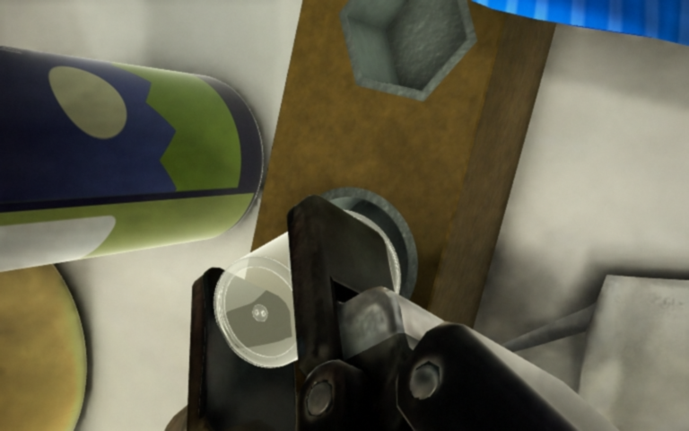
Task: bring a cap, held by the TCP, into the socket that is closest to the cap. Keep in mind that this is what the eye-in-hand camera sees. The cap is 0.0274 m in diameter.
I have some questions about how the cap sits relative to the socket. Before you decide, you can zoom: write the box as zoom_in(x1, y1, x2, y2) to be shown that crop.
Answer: zoom_in(220, 170, 480, 430)
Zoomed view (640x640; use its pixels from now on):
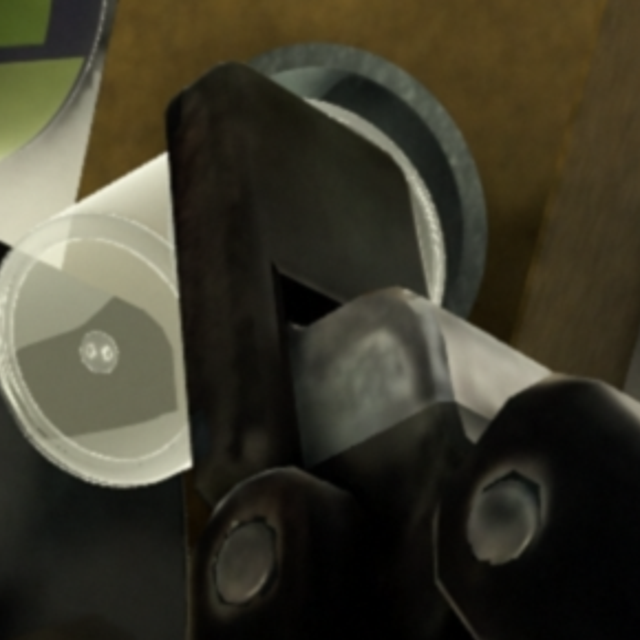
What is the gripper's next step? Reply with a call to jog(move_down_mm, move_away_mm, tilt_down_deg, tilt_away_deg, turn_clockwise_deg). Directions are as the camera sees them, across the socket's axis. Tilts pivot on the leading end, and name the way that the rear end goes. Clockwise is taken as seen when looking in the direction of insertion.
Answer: jog(-1.9, 0.4, -6, -1, 0)
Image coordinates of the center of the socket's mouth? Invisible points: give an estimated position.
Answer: (319, 222)
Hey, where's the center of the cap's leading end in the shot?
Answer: (304, 249)
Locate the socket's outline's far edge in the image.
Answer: (192, 257)
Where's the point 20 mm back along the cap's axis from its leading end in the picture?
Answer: (188, 307)
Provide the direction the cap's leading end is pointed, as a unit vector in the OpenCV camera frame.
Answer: [0.46, -0.16, 0.87]
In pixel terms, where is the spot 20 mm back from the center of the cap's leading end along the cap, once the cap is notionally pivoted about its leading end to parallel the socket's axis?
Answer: (185, 282)
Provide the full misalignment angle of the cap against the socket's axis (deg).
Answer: 6
